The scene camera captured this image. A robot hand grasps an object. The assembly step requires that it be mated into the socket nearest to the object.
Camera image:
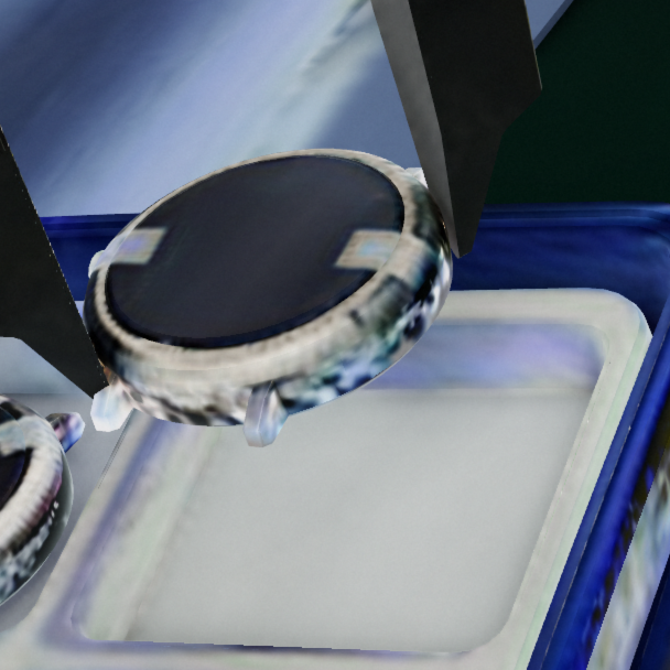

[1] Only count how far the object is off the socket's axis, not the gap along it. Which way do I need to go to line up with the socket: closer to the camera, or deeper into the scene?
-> Closer to the camera.
